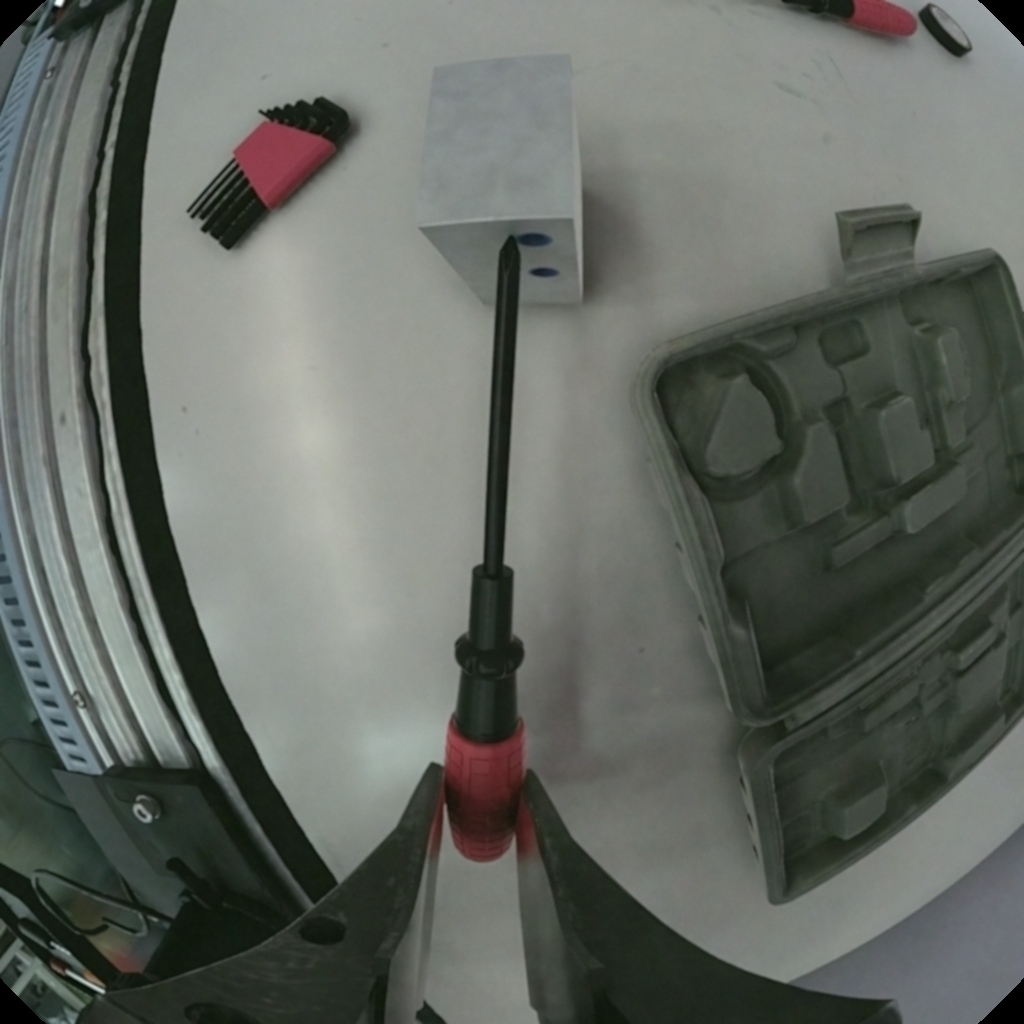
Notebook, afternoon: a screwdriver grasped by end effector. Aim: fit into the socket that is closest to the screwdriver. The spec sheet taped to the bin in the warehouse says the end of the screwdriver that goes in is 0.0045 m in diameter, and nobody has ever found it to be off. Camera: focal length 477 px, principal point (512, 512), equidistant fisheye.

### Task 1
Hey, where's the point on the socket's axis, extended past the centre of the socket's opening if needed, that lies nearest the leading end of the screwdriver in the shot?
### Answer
(533, 240)
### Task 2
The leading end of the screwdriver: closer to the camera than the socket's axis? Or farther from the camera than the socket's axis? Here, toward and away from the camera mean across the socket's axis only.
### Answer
Closer
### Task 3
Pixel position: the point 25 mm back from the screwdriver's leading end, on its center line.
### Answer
(503, 362)
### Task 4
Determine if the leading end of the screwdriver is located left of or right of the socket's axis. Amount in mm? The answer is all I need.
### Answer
4 mm left
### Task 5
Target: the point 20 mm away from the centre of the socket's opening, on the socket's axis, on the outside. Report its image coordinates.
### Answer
(531, 337)
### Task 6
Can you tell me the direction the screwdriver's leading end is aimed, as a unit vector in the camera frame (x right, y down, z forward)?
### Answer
[0.06, -0.96, -0.29]
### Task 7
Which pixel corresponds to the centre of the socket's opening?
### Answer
(533, 239)
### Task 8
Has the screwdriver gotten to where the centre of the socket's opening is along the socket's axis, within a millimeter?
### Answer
Yes
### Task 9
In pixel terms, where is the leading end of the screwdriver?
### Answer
(511, 235)
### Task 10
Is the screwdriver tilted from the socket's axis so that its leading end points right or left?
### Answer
Right
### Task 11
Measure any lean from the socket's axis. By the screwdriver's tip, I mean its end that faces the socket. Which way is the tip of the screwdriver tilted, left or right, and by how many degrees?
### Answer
Right, 1.8 degrees
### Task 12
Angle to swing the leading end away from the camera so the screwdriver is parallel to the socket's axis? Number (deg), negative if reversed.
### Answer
8.1
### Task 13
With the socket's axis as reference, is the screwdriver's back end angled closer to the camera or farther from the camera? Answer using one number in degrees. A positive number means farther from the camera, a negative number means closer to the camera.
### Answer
8.1
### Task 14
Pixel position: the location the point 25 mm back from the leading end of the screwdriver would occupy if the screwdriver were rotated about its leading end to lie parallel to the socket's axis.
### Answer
(507, 361)
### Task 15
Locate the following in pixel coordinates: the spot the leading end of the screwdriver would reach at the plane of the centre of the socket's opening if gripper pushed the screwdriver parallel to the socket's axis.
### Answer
(511, 234)
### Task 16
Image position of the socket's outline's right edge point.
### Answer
(549, 240)
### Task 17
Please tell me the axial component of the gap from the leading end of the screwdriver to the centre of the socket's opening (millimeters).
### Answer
0
